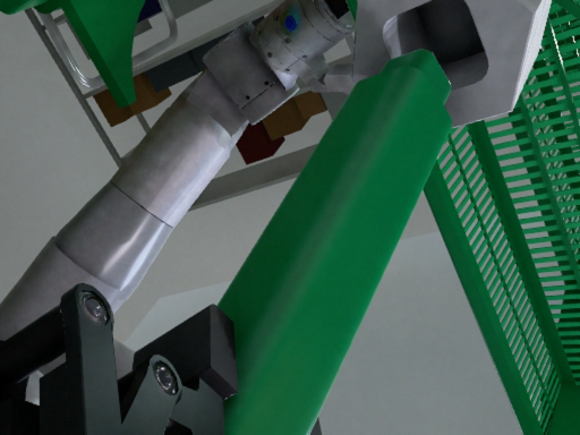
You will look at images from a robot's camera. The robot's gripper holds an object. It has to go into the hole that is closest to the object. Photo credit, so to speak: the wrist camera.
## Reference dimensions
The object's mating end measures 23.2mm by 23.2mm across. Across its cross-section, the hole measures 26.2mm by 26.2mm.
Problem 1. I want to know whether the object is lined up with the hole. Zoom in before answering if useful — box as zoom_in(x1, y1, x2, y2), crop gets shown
zoom_in(220, 0, 580, 360)
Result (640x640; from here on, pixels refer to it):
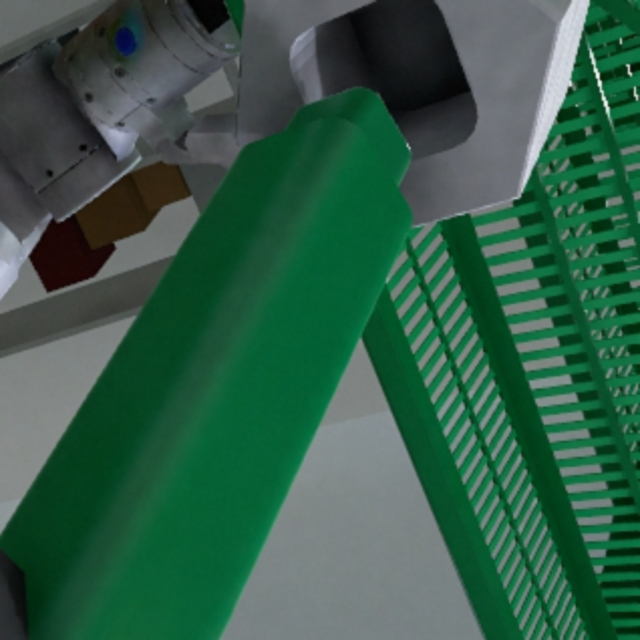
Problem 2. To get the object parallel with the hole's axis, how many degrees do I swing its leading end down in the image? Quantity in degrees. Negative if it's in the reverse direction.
16
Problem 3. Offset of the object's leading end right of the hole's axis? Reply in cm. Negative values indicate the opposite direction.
-0.19
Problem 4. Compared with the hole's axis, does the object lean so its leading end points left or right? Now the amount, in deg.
right, 1°
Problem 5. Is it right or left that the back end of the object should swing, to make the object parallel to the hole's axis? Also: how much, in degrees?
right, 1°
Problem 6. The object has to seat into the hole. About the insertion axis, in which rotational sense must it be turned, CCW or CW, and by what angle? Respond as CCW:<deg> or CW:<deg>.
CW:2
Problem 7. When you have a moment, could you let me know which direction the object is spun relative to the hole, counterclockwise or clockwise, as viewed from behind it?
Counterclockwise
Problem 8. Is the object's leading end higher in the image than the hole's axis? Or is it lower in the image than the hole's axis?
lower
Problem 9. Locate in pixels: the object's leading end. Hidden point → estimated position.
(353, 135)
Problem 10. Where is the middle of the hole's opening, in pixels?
(381, 88)
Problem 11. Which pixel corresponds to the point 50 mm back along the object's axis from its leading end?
(232, 358)
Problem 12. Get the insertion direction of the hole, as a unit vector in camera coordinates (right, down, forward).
[0.44, -0.53, 0.73]
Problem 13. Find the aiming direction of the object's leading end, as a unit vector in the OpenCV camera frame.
[0.44, -0.73, 0.53]
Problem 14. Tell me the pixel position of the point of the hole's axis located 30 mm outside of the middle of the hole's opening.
(323, 158)
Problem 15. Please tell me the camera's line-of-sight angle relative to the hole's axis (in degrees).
24°
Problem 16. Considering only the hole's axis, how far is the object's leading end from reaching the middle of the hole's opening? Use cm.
0.67 cm
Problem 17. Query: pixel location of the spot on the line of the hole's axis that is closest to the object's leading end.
(369, 102)
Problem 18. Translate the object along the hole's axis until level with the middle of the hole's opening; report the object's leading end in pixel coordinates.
(364, 120)
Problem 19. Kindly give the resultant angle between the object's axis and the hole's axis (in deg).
16°
